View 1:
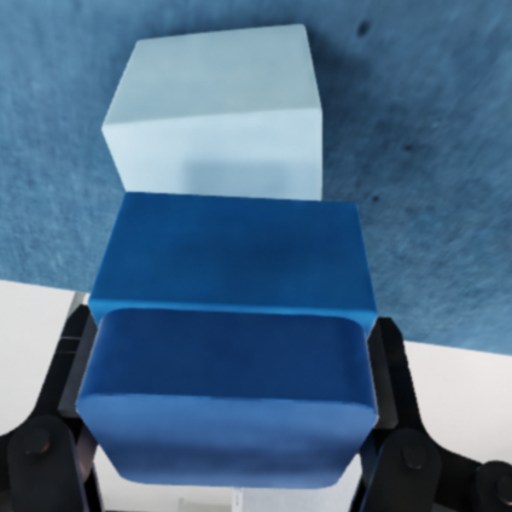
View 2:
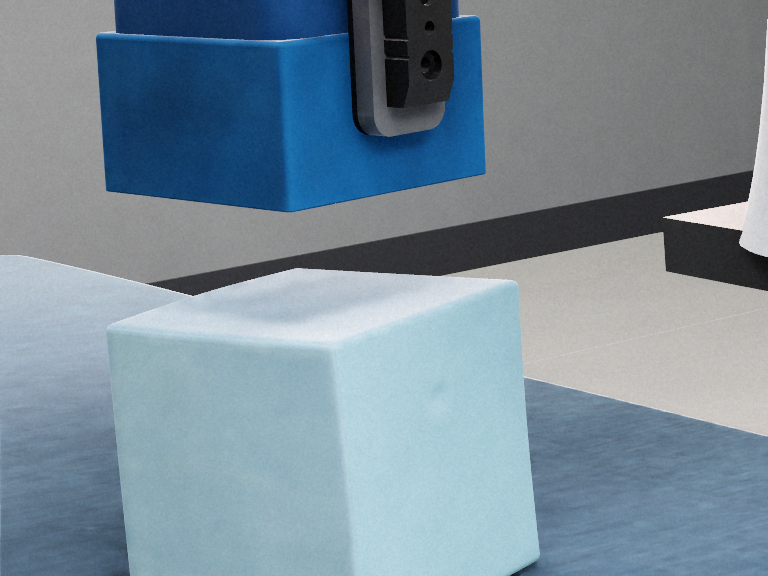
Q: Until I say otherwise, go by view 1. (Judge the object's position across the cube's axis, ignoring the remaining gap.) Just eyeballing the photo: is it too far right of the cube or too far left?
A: It's too far right.
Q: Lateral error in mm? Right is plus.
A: 4.8 mm
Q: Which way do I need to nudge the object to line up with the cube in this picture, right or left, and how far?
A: Left, 4.8 mm
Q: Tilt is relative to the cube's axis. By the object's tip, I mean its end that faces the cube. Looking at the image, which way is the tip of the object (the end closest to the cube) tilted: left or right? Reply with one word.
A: right
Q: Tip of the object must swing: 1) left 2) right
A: 1
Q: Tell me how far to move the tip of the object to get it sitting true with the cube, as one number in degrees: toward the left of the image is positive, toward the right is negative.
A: 2°
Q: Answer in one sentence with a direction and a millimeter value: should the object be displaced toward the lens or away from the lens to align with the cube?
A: It should be displaced 2.8 mm toward the lens.
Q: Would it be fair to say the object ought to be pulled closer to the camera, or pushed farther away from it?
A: pulled
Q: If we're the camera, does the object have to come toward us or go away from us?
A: toward us
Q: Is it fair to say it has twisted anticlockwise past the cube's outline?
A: No
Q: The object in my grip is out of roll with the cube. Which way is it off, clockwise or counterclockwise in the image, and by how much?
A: Clockwise, by 8°.
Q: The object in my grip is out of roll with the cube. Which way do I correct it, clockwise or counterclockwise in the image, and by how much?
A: Counterclockwise, by 8°.
